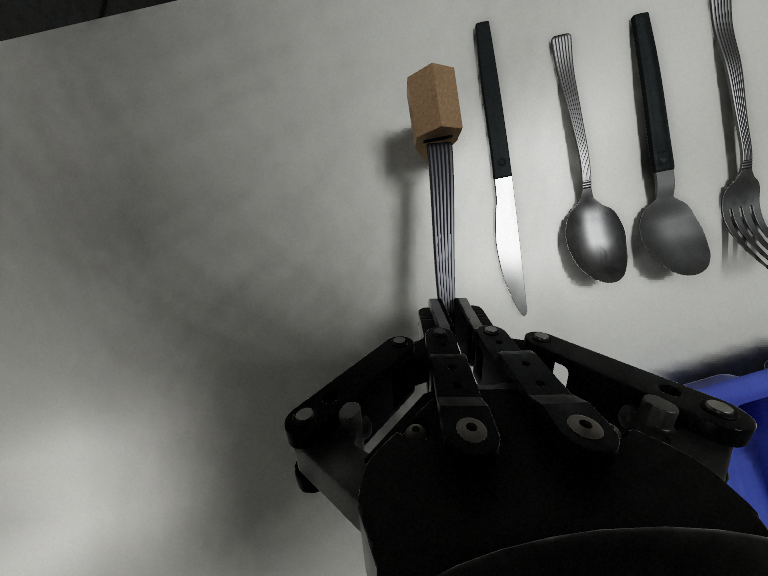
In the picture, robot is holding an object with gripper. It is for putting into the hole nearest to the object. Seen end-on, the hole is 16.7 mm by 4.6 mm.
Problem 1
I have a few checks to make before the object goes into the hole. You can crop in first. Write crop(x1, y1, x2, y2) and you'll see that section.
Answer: crop(390, 110, 500, 220)
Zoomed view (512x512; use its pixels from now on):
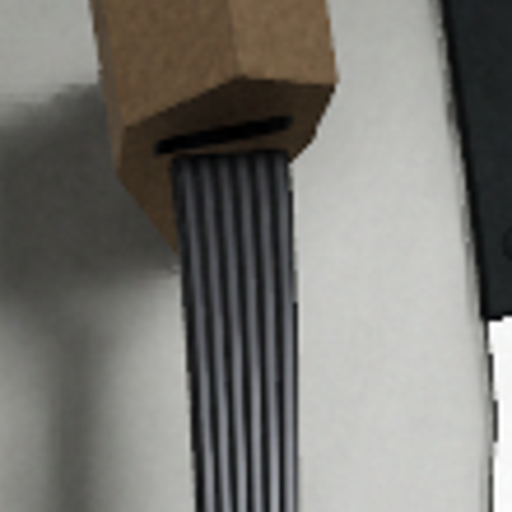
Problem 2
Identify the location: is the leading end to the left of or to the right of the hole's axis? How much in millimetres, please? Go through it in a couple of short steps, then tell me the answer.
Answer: Leading end at (229,152), hole at (222,135)
Gap along the axis ≈ 2.4 mm
Pushed straight in, it lands at (226,133)
Its miss has a component of 4.0 px to the right
Scale that way ≈ 8.04 px/mm
Offset = 4.0 / 8.04 = 0.5 mm
=> 0.5 mm right
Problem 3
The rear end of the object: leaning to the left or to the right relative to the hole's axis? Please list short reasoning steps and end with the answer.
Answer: Leading end at (229,152)
30 mm back along its center line: (238,377)
If it were straight, that would be at (263,384)
The difference has a component of 23.8 px to the left
At about 8.0 px/mm, that's 23.8 / 8.0 = 3.0 mm
Its rear end leans asin(3.0 / 30) = 6° that way, so its leading end points to the right
=> left
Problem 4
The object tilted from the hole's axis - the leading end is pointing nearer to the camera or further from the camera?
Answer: further
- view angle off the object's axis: 60°
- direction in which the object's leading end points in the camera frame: [-0.03, -1.00, 0.06]
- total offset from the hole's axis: 0.6 mm
